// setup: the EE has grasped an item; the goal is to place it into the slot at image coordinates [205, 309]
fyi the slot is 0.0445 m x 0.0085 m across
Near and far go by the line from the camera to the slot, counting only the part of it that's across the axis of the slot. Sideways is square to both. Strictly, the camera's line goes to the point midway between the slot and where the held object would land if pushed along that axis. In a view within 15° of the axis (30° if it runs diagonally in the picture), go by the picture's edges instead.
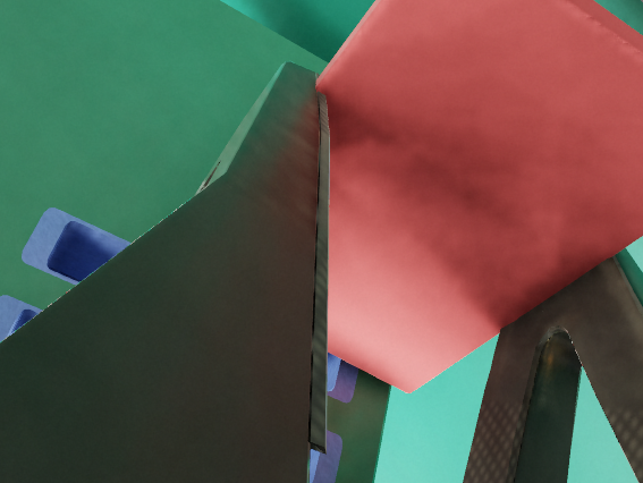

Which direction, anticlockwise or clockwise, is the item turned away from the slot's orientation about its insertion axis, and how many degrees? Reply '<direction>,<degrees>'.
clockwise,4
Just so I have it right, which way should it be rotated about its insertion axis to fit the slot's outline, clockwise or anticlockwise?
Anticlockwise
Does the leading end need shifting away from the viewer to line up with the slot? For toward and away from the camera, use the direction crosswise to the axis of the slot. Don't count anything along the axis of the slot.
no
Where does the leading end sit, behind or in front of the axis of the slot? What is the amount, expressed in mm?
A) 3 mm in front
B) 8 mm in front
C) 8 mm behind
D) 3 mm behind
C
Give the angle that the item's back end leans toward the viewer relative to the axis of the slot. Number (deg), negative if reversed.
-1
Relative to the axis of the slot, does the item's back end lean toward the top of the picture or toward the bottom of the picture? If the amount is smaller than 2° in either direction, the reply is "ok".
ok
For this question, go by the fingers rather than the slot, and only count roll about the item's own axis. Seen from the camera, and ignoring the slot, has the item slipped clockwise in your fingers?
Yes
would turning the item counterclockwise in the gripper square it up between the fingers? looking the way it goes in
yes
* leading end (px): (301, 328)
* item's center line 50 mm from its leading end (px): (504, 137)
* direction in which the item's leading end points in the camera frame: [-0.51, 0.50, 0.70]
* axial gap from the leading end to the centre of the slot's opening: 2 mm
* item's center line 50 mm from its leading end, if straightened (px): (506, 144)
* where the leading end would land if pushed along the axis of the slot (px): (296, 332)
